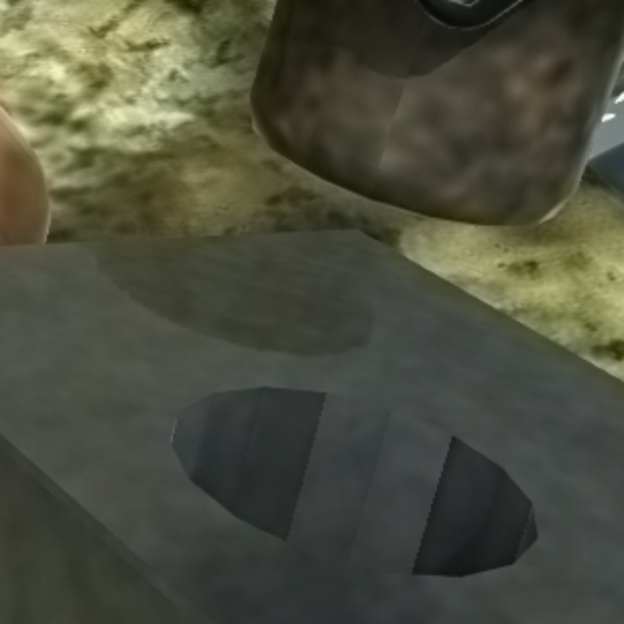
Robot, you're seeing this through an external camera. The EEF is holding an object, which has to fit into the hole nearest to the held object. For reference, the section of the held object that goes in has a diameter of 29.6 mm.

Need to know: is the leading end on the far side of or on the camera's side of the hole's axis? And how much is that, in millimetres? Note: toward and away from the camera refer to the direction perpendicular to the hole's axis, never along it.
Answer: 10.6 mm to the far side

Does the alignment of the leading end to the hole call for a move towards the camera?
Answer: Yes
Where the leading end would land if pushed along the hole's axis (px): (333, 416)
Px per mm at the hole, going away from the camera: 4.9
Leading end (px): (398, 178)
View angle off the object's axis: 76 degrees

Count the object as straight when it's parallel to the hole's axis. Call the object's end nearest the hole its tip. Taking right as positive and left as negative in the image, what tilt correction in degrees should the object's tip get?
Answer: 2°
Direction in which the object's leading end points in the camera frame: [-0.26, 0.93, 0.27]
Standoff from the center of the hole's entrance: 23.5 mm
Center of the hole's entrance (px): (354, 473)

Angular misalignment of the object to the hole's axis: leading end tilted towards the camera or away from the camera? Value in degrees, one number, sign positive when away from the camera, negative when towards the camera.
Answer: -1
